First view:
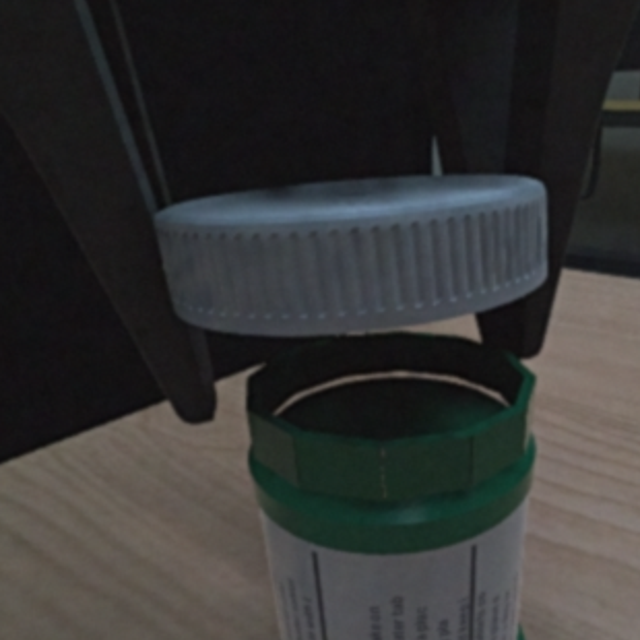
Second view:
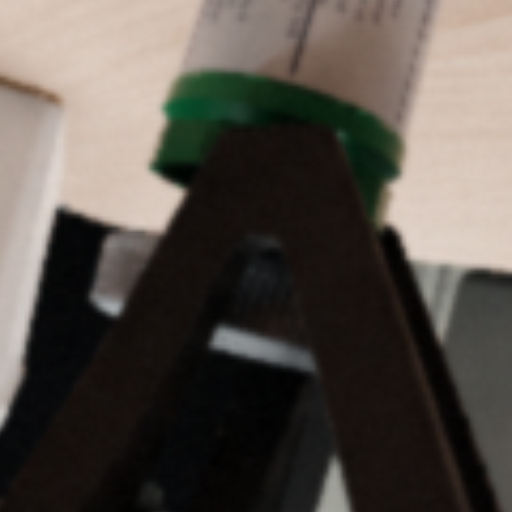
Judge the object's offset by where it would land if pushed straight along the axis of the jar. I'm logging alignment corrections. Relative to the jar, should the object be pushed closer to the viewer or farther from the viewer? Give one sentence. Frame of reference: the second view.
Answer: It should be pushed farther from the viewer.

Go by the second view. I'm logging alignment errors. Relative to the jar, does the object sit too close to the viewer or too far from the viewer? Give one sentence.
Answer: It sits too close to the viewer.

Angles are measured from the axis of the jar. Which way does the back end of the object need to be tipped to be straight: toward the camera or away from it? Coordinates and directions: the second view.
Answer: The back end needs to be tipped away from the camera.

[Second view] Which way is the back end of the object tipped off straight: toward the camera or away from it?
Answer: The back end is tipped toward the camera.

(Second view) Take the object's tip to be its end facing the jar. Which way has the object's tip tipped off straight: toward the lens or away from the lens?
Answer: Away from the lens, by 4°.
